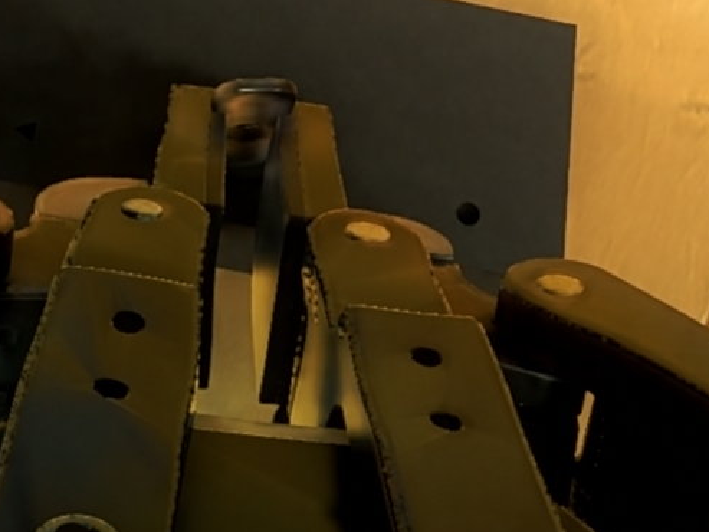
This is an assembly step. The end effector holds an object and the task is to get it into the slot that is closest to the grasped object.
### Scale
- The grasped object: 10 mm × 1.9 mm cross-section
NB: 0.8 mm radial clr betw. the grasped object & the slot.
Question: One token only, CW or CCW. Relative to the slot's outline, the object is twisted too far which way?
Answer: CCW
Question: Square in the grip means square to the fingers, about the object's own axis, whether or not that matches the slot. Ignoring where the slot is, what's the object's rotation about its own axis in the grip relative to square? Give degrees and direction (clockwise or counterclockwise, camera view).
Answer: 10.3° counterclockwise
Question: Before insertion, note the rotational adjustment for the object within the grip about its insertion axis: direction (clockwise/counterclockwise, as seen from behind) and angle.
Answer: Clockwise, 10.3°
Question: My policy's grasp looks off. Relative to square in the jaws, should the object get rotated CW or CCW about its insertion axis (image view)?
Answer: CW
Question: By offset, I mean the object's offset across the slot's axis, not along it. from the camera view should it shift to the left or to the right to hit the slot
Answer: to the right
